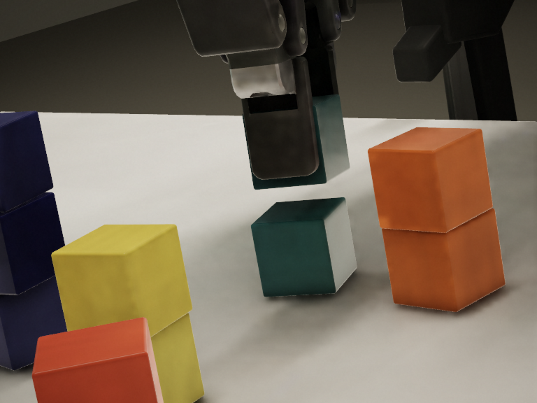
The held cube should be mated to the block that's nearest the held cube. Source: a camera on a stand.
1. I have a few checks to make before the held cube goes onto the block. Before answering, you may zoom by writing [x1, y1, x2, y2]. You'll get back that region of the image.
[210, 80, 410, 280]
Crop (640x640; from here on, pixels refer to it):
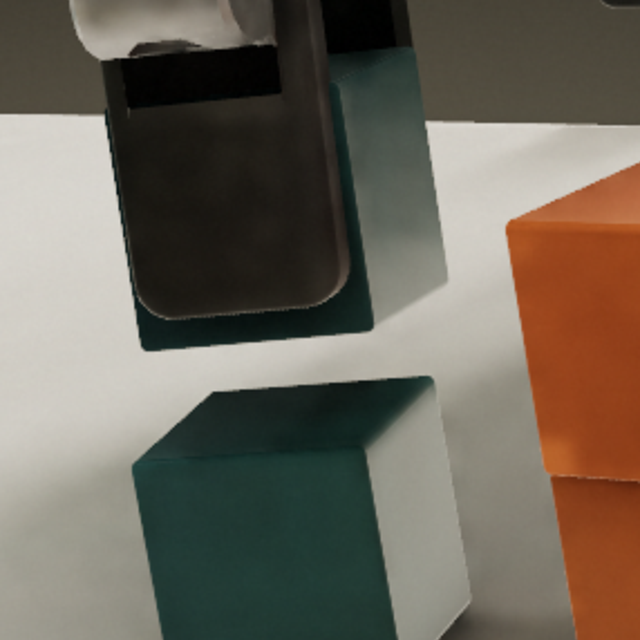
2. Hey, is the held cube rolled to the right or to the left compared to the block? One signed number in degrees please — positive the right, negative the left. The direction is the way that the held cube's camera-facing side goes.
-1
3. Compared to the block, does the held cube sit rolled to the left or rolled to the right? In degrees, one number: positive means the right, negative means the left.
-1
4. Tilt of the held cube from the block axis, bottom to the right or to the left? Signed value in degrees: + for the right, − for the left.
-1
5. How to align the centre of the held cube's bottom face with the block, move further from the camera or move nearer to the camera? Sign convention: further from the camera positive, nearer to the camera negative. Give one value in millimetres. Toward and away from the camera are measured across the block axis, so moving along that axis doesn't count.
-1
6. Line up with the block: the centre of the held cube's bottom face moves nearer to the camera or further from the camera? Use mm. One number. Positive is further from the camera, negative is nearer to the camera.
-1
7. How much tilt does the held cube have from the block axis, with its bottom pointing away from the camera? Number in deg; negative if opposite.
-5
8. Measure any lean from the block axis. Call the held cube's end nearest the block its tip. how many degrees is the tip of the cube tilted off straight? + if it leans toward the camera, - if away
+5°
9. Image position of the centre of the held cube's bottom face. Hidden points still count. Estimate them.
(297, 319)
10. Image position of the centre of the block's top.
(283, 417)
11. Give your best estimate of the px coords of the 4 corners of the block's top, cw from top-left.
(125, 464), (208, 389), (437, 372), (363, 447)
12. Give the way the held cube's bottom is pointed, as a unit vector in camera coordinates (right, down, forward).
[0.15, 0.97, 0.16]
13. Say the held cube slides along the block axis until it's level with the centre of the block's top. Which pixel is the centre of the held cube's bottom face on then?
(313, 410)
